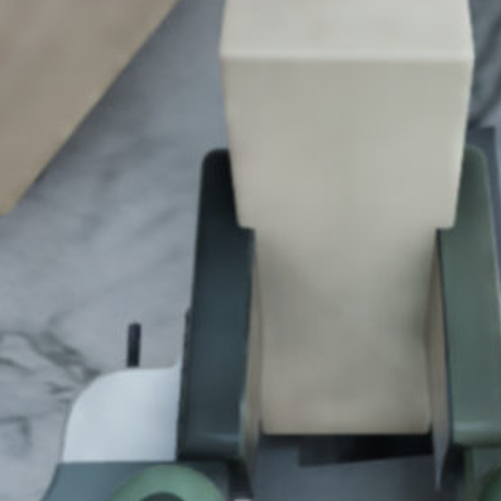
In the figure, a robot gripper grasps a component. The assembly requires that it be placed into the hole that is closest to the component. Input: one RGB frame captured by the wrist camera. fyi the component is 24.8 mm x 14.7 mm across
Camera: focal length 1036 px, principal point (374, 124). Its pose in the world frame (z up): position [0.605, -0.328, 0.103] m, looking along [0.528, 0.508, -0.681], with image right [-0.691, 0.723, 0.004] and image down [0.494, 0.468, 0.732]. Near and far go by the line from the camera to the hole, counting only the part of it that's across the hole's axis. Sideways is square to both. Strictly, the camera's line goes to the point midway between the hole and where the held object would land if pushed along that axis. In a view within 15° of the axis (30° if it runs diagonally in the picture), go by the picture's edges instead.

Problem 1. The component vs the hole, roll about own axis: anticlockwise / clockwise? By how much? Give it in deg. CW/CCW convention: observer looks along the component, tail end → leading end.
1° anticlockwise
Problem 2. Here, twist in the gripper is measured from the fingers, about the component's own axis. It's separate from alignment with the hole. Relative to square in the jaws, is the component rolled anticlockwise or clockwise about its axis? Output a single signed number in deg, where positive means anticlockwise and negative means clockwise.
-1
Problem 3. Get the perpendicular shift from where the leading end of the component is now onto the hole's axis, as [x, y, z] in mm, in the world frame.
[-3.1, 2.1, 0.4]
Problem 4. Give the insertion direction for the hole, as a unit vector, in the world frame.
[0.55, 0.83, 0.00]
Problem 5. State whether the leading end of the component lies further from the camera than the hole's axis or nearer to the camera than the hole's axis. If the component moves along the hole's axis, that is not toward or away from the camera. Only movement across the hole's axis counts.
further
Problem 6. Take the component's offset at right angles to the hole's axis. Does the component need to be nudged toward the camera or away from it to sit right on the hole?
Toward it
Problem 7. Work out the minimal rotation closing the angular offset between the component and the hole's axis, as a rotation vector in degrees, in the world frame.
[-1, 1, 14]
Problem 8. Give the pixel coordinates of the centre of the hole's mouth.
(379, 412)
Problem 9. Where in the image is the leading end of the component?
(345, 391)
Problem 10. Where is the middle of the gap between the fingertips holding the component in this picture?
(344, 183)
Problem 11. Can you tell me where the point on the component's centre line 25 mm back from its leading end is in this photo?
(346, 297)
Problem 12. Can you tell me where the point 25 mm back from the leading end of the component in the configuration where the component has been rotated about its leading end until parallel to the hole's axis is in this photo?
(301, 303)
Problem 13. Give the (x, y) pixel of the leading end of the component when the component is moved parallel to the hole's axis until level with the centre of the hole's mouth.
(356, 412)
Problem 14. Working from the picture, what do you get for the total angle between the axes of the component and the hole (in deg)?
14
